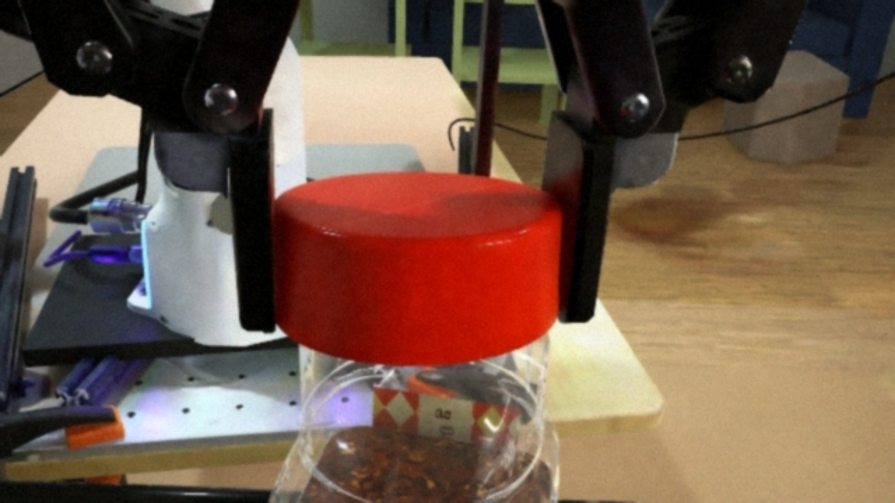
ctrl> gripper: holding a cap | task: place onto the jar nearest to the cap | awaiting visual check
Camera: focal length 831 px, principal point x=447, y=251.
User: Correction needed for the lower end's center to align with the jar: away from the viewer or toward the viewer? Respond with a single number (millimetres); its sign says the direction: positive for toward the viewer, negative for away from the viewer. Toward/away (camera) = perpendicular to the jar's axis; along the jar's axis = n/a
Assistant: +1.3

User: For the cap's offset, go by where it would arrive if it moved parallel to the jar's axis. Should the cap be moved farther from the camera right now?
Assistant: No

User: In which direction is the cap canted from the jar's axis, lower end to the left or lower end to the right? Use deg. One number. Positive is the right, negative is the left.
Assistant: +1

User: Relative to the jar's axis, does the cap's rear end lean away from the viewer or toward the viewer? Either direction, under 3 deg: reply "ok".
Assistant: away

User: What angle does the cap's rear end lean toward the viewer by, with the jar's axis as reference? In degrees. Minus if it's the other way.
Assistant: -9

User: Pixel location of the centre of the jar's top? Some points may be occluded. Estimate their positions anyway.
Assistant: x=424, y=334

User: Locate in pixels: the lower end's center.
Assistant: x=415, y=306

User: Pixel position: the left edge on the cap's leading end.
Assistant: x=273, y=305

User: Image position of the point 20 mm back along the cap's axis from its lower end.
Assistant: x=416, y=209

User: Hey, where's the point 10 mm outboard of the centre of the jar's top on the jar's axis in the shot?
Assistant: x=426, y=290

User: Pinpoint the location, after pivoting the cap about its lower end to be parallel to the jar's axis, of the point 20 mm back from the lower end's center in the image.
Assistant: x=417, y=214

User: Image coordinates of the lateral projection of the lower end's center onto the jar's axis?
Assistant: x=425, y=310

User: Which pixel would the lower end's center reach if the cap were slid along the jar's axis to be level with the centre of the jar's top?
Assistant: x=415, y=330
